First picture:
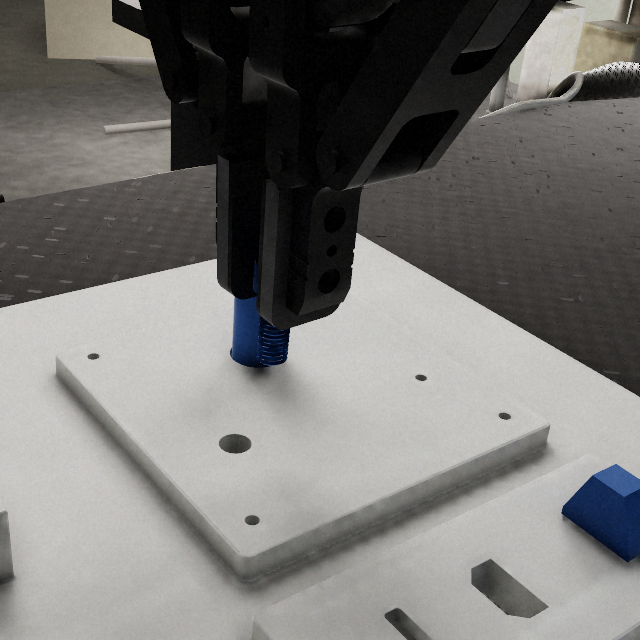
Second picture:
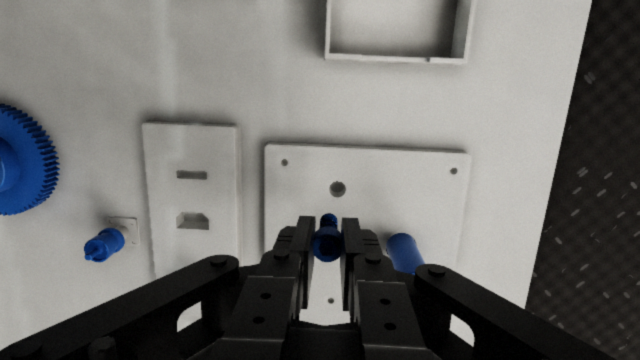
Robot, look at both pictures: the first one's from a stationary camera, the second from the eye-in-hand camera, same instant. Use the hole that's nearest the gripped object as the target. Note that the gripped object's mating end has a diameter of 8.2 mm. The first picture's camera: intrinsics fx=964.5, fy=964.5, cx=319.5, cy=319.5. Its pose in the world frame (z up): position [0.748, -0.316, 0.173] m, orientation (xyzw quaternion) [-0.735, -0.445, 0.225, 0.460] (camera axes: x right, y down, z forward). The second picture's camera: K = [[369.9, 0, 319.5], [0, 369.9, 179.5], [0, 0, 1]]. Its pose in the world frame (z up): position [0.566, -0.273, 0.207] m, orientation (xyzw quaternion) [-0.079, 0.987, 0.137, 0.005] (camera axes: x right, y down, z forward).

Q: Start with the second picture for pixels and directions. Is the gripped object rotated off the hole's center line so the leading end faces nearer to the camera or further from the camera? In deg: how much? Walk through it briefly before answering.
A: Leading end at (328, 221)
20 mm back along its center line: (327, 239)
If it were straight, that would be at (328, 238)
The difference has a component of 0.9 px further from the camera
At about 2.15 px/mm, that's 0.9 / 2.15 = 0.4 mm
Its tail end leans asin(0.4 / 20) = 1° that way, so its leading end points nearer to the camera
Answer: 1° nearer
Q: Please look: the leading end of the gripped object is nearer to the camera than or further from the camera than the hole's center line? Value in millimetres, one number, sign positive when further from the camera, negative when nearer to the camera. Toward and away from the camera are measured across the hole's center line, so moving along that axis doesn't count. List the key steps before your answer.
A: The second picture: leading end at (328, 221), hole at (337, 189)
The first picture: leading end at (271, 358), hole at (235, 443)
Let g be the gap along the axis, d the offset away from the second picture's camera, and s the offset to the right in the second picture
s ≈ -4.5 mm
In the second picture it looks 14.9 mm out along the axis: 0.29 g + 0.96 d + 0.04 s = 14.9
In the first picture it looks 22.6 mm out along the axis: 0.81 g + 0.36 d + 0.47 s = 22.6
Solving: g = 27.2 mm, d = 7.5 mm
Answer: 7.5
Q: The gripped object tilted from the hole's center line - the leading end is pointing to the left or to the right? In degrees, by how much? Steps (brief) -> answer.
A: Leading end at (328, 221)
20 mm back along its center line: (327, 239)
If it were straight, that would be at (328, 238)
The difference has a component of 0.5 px to the left
At about 2.34 px/mm, that's 0.5 / 2.34 = 0.2 mm
Its tail end leans asin(0.2 / 20) = 1° that way, so its leading end points to the right
Answer: 1° right
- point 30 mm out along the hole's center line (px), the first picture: (239, 350)
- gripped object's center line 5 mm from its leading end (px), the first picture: (273, 342)
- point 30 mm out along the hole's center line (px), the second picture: (338, 208)
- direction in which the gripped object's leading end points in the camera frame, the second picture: [0.04, -0.29, 0.96]
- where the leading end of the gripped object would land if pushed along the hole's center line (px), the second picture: (329, 202)
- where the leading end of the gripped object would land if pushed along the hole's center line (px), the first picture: (266, 442)
